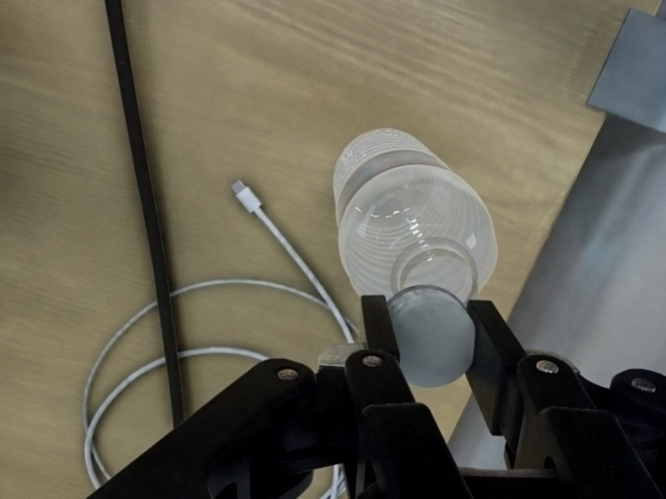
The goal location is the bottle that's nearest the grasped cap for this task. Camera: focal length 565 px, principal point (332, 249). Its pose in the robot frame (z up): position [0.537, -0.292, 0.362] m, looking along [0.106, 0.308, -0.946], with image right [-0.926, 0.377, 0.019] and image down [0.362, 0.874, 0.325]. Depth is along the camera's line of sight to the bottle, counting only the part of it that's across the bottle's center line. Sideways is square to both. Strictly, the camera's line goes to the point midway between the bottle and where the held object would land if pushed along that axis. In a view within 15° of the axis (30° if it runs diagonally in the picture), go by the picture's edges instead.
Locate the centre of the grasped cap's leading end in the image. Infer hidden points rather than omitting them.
(423, 331)

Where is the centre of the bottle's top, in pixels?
(435, 283)

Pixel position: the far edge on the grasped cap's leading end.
(442, 373)

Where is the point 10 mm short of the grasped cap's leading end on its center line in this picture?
(429, 342)

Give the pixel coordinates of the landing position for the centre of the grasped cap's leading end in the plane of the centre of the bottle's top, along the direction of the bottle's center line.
(409, 293)

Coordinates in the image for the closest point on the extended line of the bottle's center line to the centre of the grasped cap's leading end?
(454, 320)

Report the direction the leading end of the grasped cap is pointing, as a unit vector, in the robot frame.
[0.07, 0.17, -0.98]

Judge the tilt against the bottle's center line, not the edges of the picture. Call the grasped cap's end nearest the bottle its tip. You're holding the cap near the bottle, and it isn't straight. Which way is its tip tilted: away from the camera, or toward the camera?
away

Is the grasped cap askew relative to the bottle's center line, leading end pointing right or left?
left

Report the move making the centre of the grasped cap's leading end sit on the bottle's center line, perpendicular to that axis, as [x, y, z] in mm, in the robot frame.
[-9.8, 0.0, 0.0]

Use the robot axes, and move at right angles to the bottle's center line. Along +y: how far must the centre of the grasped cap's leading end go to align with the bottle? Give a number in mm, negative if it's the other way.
0
